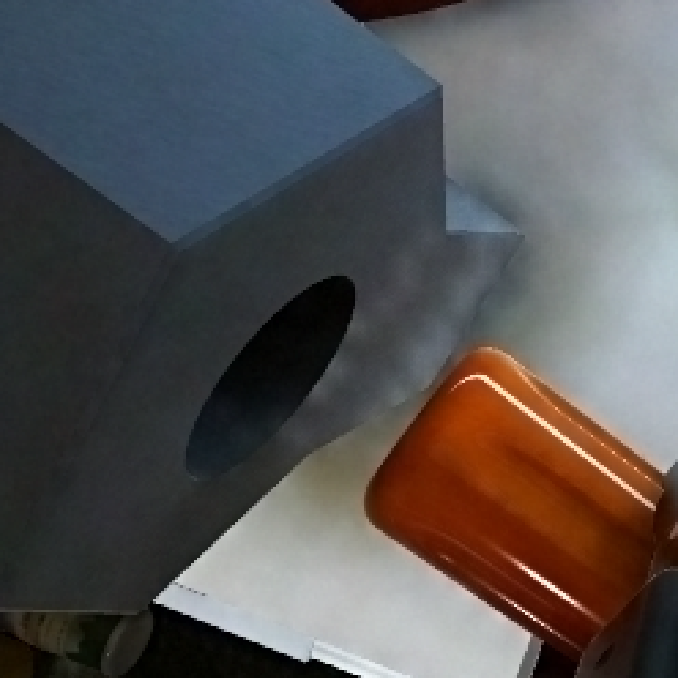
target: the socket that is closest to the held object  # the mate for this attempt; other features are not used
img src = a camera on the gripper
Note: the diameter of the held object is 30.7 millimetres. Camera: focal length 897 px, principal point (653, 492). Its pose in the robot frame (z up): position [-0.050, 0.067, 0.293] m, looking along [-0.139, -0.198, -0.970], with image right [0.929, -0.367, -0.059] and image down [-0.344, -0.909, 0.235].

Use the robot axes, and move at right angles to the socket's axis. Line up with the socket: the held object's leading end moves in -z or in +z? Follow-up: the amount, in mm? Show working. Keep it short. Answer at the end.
Move down in the image ≈ 6.2 mm, along [-0.80, -0.51, 0.33]
Move away from the camera ≈ -9.1 mm, along [-0.28, -0.18, -0.94]
z: 6.2 × 0.33 + -9.1 × -0.94 = 10.6 mm
=> 10.6 mm +z
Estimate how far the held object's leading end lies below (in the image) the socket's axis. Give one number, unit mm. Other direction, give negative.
-6.2
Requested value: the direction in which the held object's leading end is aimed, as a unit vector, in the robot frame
[-0.49, 0.86, 0.12]
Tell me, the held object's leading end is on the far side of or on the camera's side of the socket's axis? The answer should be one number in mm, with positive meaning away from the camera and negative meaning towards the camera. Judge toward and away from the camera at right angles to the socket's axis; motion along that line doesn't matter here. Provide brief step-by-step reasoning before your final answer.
Leading end at (416, 421), socket at (276, 379)
Gap along the axis ≈ 15.9 mm
Pushed straight in, it lands at (321, 354)
Its miss has a component of 20.6 px away from the camera
Scale that way ≈ 2.26 px/mm
Offset = 20.6 / 2.26 = 9.1 mm
=> 9.1
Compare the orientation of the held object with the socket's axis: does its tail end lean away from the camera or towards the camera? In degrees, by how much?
7° away
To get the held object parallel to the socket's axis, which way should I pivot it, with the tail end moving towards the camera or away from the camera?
towards
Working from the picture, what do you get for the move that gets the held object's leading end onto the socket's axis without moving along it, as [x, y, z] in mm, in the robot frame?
[-2.4, -1.5, 10.7]
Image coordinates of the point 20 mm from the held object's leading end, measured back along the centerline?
(530, 503)
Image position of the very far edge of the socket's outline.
(306, 397)
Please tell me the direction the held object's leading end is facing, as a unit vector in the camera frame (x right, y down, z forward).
[-0.78, -0.59, -0.21]
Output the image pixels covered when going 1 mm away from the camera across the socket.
2.5
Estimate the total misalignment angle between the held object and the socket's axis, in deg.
7
